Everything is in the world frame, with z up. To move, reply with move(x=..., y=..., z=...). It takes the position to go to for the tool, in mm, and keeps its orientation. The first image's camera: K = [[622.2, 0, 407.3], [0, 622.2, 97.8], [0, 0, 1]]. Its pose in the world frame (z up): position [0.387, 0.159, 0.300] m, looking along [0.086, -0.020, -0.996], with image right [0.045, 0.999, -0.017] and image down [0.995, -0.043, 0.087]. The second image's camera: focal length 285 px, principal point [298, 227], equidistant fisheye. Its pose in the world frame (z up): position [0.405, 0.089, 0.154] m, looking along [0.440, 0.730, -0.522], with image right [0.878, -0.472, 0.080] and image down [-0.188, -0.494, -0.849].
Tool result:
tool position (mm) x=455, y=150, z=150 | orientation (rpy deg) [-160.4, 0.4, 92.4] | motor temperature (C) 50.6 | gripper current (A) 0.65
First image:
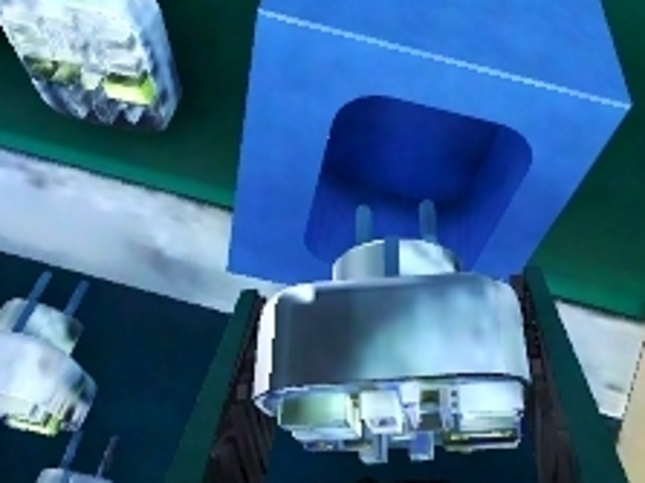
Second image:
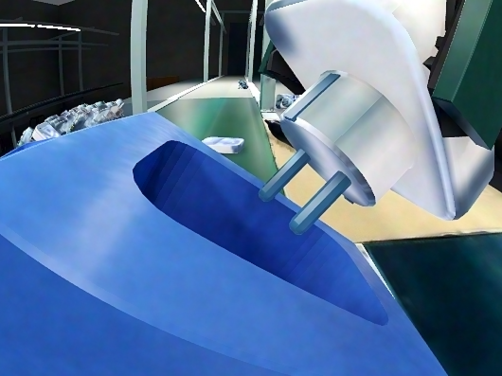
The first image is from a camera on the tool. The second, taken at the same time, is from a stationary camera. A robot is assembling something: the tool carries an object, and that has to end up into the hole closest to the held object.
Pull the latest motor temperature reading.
50.6 C
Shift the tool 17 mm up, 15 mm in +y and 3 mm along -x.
move(x=452, y=165, z=167)
